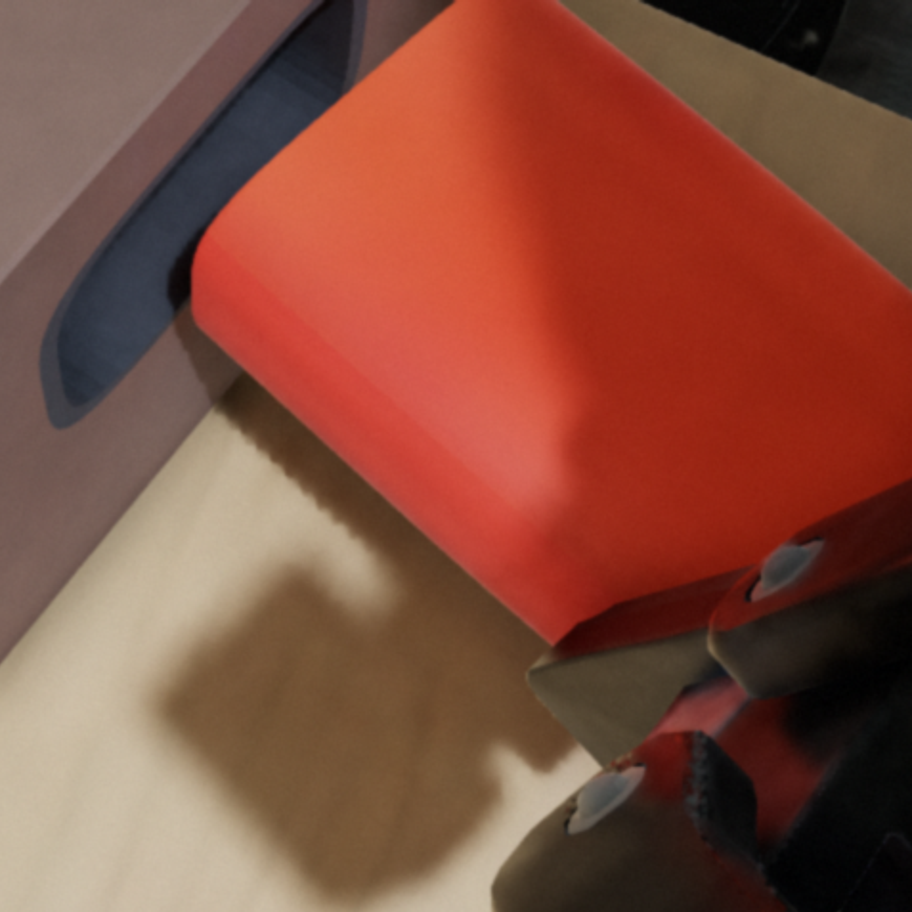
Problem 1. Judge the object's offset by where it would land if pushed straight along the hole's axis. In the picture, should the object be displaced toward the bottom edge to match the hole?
Yes
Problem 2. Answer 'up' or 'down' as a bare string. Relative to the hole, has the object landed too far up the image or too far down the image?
up
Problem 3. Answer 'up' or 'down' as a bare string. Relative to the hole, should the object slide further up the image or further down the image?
down
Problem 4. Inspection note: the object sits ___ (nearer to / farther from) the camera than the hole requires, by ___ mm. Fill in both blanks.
Farther from, 2 mm
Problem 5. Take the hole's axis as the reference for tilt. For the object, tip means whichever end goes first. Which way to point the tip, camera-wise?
Toward the camera.
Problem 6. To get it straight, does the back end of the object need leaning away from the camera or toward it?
Away from the camera
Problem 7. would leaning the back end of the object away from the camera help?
yes
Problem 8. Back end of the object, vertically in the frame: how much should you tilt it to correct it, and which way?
8°, up
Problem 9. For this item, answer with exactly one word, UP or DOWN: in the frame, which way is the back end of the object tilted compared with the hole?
DOWN
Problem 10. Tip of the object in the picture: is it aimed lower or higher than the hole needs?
higher
